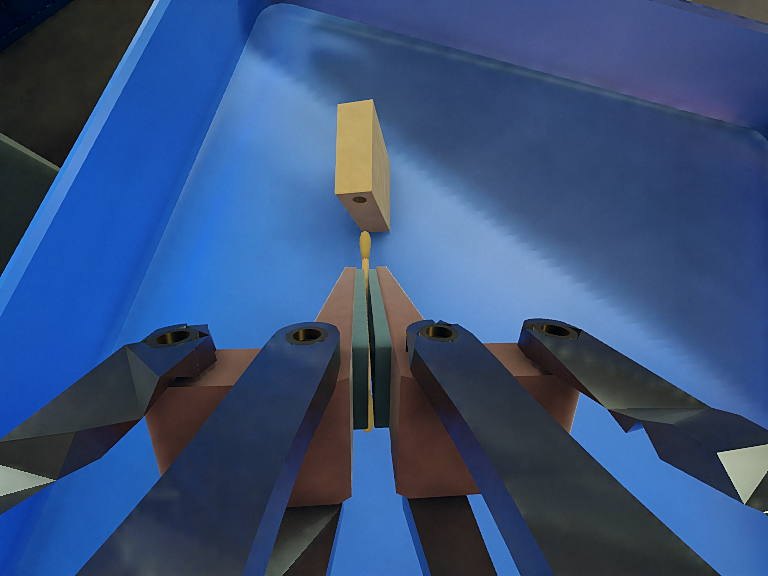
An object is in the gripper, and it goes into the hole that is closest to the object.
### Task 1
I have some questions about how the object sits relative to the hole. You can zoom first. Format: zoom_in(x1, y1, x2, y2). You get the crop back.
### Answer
zoom_in(250, 170, 400, 320)
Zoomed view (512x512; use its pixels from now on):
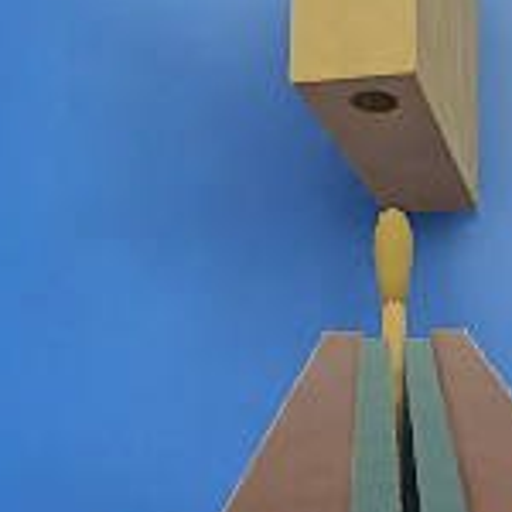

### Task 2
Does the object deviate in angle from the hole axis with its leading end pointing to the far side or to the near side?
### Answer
far side

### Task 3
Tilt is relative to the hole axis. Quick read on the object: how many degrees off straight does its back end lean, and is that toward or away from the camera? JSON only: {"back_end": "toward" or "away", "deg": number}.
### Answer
{"back_end": "toward", "deg": 11.2}
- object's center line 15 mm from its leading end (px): (394, 319)

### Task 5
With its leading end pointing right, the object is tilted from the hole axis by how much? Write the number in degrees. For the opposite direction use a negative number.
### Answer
-1.2

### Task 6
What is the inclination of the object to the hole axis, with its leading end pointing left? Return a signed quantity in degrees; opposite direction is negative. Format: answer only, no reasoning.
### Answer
1.2
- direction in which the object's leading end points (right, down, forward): [-0.03, -0.94, 0.35]
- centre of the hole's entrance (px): (374, 102)
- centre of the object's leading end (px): (392, 211)
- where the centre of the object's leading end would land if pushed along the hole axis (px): (394, 116)

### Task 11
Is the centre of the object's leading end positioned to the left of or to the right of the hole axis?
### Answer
right

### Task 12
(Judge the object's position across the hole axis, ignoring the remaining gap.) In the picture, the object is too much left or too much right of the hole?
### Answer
Too much right
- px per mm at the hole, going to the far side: 3.7
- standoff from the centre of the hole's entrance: 12.7 mm

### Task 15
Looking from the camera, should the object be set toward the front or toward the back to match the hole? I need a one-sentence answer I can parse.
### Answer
It should be set toward the front.

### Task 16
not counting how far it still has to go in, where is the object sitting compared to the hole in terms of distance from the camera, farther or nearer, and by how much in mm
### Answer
farther, 3.9 mm
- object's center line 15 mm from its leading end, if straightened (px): (391, 327)
